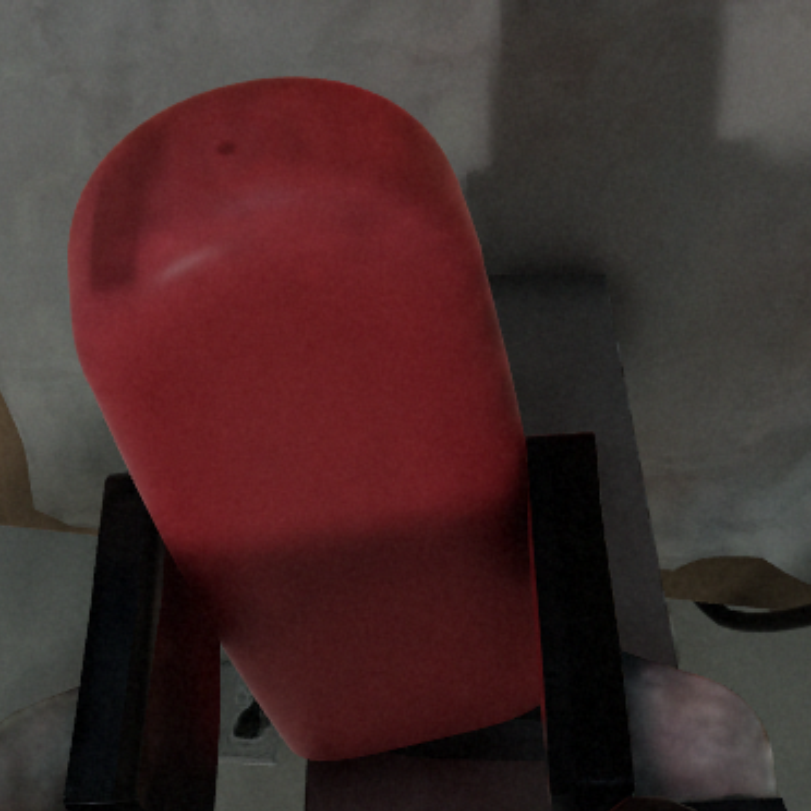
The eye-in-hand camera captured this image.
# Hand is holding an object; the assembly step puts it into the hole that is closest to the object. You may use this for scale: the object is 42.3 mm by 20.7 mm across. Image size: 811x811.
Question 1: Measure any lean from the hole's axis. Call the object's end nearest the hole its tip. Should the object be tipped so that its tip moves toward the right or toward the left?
Its tip should move toward the left.
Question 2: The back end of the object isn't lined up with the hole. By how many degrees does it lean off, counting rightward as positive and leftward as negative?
-7.7°
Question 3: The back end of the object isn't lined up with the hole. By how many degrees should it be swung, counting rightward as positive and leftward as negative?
+7.7°
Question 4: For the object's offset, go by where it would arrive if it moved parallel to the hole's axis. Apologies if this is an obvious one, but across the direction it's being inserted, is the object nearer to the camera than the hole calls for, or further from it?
nearer
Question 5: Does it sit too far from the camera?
No.
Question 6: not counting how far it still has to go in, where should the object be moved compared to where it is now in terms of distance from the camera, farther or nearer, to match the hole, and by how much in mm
farther, 3.2 mm
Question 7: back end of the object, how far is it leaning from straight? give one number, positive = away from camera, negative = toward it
-8.3°
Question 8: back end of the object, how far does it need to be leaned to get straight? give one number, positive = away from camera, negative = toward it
+8.3°
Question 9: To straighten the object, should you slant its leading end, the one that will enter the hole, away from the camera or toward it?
toward
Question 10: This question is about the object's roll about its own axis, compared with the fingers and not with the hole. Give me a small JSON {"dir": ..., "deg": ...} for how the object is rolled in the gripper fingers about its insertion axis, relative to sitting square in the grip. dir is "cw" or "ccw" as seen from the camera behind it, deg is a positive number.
{"dir": "ccw", "deg": 11.0}
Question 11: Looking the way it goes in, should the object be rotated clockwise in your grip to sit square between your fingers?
Yes
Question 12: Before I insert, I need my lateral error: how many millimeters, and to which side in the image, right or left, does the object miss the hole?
13.6 mm, left
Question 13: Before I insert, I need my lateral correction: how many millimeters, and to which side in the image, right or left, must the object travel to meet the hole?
13.6 mm, right
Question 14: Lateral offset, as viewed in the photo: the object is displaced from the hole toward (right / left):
Left
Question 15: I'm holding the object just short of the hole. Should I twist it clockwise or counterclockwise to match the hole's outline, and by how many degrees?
Clockwise, 11.3 degrees.
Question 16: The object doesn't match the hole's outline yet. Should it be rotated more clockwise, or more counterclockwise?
It should be rotated more clockwise.
